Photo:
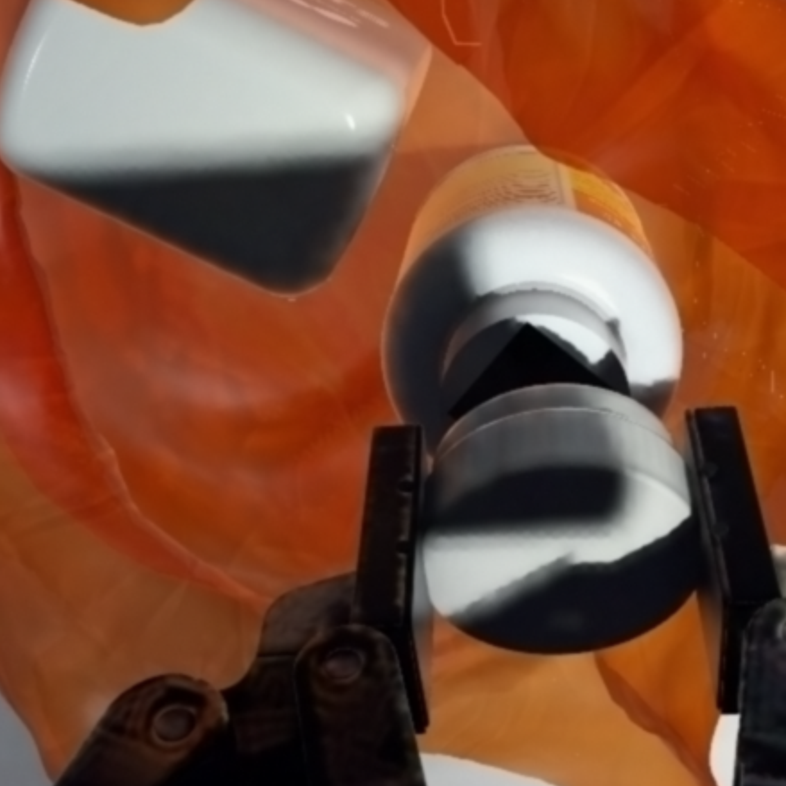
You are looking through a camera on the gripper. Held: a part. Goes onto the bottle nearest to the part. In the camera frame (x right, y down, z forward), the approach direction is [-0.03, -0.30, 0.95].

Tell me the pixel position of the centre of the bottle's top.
x=535, y=405
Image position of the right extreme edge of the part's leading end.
x=680, y=468
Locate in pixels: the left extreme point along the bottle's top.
x=438, y=412
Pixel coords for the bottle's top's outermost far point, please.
x=541, y=493
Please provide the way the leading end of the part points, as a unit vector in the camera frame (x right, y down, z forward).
[-0.05, -0.62, 0.78]
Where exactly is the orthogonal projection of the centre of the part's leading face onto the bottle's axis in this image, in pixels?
x=539, y=476
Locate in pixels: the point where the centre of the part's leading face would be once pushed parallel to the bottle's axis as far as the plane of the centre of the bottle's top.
x=549, y=405
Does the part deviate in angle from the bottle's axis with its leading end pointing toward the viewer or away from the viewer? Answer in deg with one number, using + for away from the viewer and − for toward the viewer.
-21
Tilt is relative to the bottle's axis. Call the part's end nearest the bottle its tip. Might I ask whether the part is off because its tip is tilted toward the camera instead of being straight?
Yes
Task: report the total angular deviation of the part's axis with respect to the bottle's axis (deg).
21
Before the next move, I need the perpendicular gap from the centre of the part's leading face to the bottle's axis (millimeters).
2
